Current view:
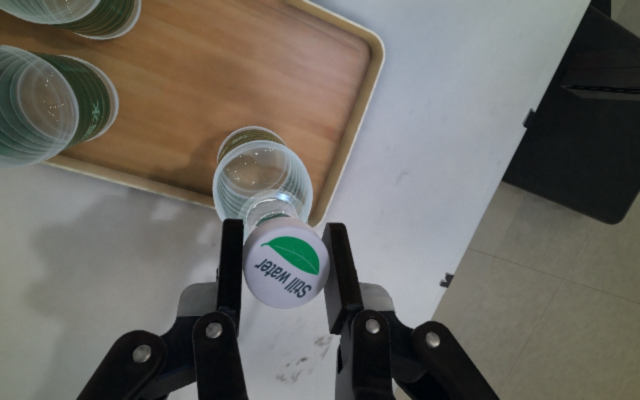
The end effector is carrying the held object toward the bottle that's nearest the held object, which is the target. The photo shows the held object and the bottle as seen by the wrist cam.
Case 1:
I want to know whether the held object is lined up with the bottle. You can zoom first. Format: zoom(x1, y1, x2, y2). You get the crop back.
zoom(210, 210, 340, 340)
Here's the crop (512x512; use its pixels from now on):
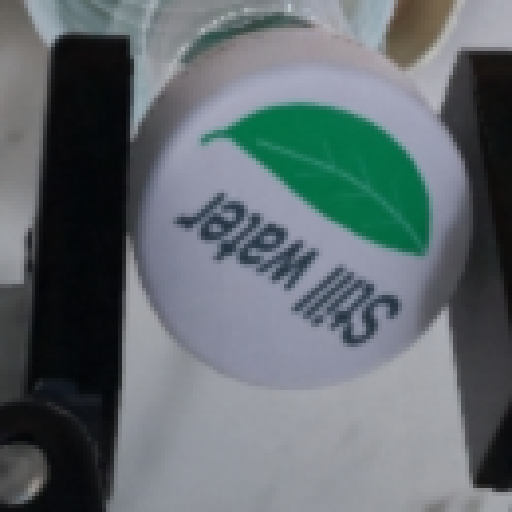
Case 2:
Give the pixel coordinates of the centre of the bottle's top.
(263,102)
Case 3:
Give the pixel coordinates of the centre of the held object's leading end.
(288,184)
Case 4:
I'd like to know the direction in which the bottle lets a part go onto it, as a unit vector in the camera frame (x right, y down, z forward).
[-0.22, -0.29, 0.93]
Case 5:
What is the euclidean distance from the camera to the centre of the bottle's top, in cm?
17.3 cm
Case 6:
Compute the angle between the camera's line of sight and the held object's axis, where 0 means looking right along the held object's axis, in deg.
18°
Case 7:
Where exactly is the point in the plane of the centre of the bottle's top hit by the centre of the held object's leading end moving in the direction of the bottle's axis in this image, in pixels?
(262,102)
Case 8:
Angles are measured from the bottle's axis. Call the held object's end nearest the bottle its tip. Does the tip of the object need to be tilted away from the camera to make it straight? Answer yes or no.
no
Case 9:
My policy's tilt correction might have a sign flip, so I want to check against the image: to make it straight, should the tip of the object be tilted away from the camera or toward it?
The tip should be tilted toward the camera.
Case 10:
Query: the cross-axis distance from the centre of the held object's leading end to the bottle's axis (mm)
0.1 mm
